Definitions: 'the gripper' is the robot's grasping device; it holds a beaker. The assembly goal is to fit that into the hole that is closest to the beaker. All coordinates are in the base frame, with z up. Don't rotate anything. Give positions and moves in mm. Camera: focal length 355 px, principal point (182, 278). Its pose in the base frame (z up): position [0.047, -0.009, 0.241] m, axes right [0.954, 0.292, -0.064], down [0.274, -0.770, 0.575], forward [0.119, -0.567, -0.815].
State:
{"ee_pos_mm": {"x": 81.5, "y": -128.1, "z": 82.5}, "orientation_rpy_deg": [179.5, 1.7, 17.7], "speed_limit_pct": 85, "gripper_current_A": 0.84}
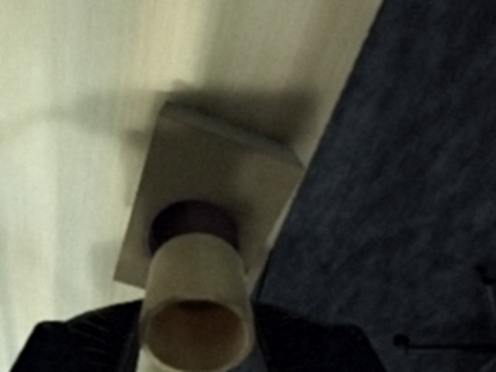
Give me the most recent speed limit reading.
85%
